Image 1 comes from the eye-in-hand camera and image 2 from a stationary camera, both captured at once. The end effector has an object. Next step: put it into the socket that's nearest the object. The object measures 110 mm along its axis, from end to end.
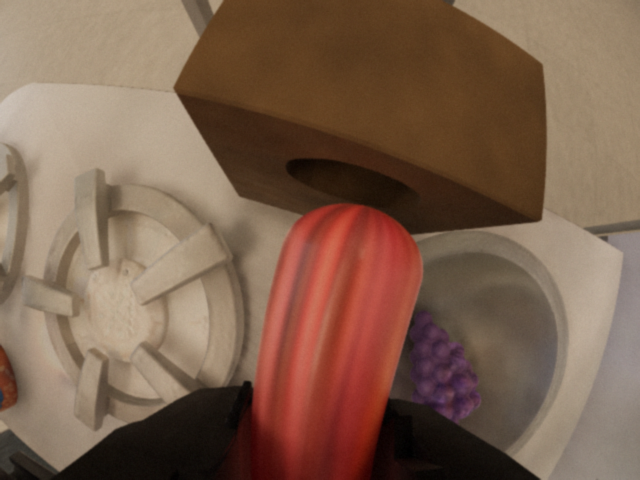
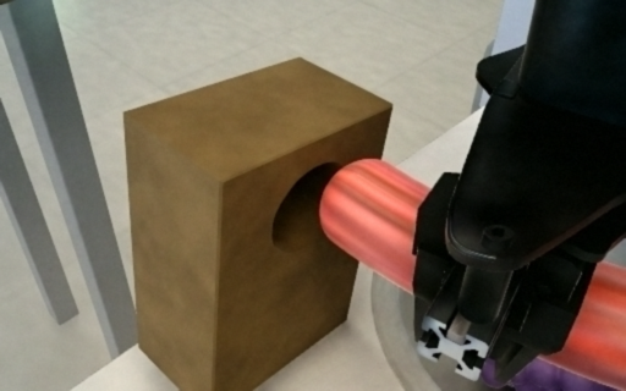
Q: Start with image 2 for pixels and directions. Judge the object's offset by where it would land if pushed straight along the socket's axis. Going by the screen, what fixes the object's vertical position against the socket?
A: Bring it lower
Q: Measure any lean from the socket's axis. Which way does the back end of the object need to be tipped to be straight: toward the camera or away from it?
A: The back end needs to be tipped toward the camera.
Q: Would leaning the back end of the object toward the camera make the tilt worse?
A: No
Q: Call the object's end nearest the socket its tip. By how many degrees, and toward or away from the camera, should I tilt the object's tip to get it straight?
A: 9 degrees, away from the camera.
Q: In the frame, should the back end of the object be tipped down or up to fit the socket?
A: down
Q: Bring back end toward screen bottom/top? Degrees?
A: Toward screen bottom, 9°
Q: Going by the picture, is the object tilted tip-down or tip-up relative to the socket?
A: tip-down
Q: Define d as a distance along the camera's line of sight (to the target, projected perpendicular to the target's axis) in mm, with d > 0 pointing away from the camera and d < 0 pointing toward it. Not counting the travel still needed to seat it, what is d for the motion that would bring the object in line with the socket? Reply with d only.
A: 8.1
